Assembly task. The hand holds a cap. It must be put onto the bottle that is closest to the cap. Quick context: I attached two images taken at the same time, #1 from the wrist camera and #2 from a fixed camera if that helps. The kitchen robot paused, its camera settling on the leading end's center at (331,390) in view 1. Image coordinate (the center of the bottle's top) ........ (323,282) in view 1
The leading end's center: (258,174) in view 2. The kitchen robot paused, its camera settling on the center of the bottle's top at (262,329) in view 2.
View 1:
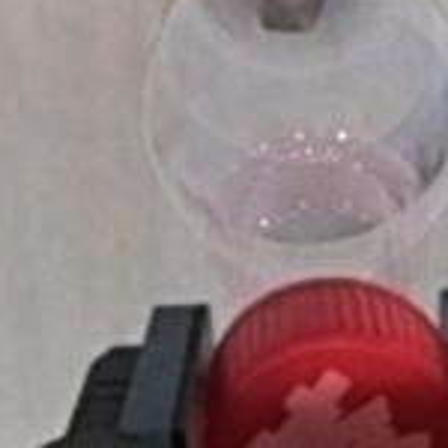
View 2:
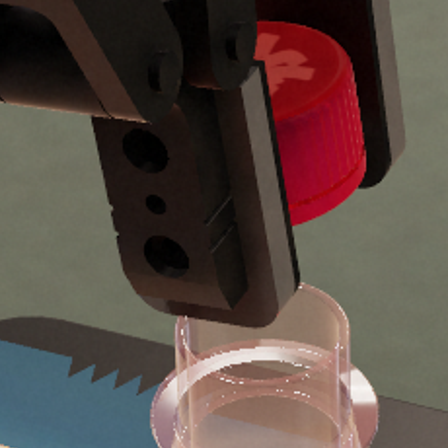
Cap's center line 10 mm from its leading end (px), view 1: (334,430)
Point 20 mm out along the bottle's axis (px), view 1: (329,359)
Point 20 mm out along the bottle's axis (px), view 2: (259,214)
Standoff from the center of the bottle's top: 26.9 mm
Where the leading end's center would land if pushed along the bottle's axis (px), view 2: (262,329)
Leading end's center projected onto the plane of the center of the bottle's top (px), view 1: (322,283)
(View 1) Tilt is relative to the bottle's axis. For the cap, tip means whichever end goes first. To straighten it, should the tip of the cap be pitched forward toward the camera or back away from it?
The tip should be pitched forward toward the camera.
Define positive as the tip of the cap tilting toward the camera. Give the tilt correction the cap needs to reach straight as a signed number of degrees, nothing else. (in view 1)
7
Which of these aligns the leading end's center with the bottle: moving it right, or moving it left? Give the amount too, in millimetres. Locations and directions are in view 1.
0.1 mm right
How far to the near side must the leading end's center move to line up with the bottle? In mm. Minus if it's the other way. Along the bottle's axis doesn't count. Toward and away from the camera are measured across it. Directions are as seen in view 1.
+0.1
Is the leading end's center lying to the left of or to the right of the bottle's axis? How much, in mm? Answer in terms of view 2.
0.0 mm
